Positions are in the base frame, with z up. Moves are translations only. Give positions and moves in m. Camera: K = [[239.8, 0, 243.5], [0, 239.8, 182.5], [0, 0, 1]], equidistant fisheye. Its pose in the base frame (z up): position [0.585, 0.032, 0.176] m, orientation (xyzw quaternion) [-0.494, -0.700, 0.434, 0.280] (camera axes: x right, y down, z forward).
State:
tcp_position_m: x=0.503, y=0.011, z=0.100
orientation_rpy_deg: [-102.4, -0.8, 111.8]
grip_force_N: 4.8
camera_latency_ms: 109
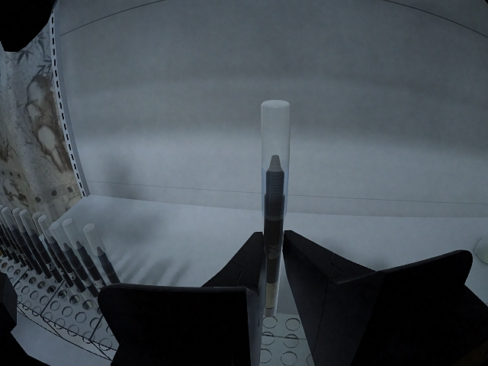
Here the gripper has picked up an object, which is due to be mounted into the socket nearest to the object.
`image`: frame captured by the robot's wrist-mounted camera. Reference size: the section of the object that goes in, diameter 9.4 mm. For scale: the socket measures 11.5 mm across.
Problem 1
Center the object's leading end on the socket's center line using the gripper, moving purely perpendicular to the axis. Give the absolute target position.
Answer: x=0.507, y=0.012, z=0.100
